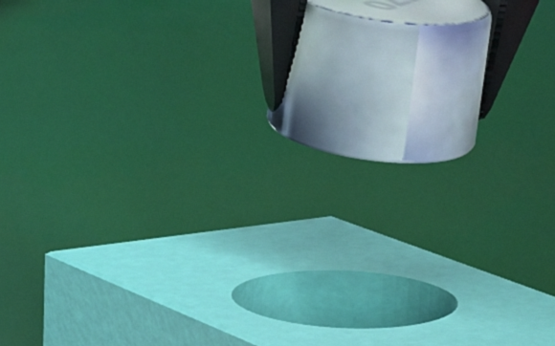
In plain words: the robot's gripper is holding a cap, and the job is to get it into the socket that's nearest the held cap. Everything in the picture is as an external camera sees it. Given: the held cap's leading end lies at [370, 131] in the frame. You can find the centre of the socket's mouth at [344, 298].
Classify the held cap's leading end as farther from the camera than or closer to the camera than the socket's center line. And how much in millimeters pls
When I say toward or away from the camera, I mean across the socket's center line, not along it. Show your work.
Leading end at [370, 131], socket at [344, 298]
Gap along the axis ≈ 24.3 mm
Pushed straight in, it lands at [363, 284]
Its miss has a component of 14.7 px farther from the camera
Scale that way ≈ 1.63 px/mm
Offset = 14.7 / 1.63 = 9.0 mm
Final answer: Farther, 9.0 mm
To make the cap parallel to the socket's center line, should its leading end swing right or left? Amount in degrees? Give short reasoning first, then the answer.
Leading end at [370, 131]
20 mm back along its center line: [388, 5]
If it were straight, that would be at [376, 3]
The difference has a component of 12.5 px right
At about 6.62 px/mm, that's 12.5 / 6.62 = 1.9 mm
Its back end leans asin(1.9 / 20) = 5° that way, so its leading end points left
Final answer: Right, 5 degrees
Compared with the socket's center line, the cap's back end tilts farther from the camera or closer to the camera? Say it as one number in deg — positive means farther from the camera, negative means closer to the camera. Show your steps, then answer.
If it were straight, the cap would be seen about 78° from end-on
It's seen about 74° from end-on
Its back end leans 78 - 74 = 4° closer to the camera, so its leading end points farther from the camera
Final answer: -4
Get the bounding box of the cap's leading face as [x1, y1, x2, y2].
[266, 101, 474, 163]
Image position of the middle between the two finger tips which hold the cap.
[374, 114]
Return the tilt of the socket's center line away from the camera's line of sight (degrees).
75 degrees
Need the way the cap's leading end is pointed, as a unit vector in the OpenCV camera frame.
[-0.10, 0.93, 0.36]
